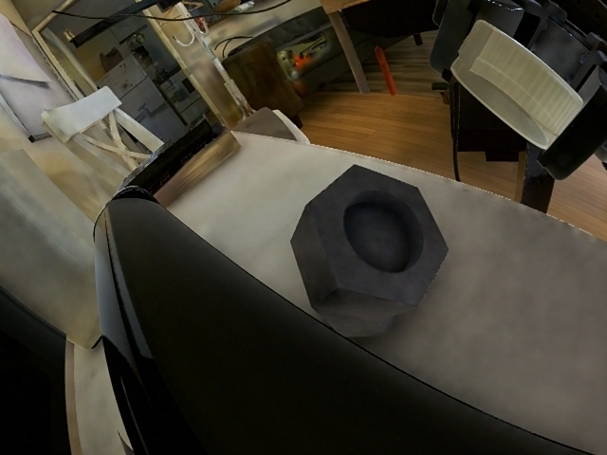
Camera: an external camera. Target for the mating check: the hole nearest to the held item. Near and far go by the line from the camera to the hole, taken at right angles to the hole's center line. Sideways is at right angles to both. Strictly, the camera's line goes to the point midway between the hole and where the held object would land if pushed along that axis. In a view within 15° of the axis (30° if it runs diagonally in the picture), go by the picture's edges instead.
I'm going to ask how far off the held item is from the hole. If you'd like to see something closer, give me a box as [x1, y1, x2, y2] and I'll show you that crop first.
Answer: [277, 80, 607, 410]
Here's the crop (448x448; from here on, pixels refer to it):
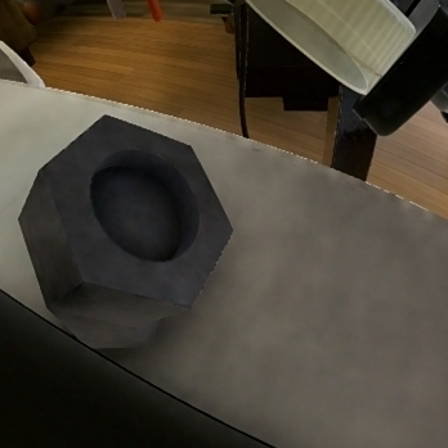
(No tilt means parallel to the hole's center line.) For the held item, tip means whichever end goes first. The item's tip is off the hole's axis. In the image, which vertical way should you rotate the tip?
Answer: Up
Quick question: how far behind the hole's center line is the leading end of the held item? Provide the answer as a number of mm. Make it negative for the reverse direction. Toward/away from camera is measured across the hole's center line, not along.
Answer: 6.9
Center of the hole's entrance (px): (148, 201)
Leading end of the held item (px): (307, 31)
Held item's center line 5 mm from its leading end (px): (323, 7)
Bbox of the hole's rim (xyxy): [90, 149, 199, 261]
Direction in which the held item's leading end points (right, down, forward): [-0.18, 0.52, 0.83]
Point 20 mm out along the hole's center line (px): (197, 154)
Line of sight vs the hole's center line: 40°
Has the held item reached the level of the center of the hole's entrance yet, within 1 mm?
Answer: No
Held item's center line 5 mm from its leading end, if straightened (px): (325, 9)
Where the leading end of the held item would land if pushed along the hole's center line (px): (163, 185)
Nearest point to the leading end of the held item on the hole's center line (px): (302, 41)
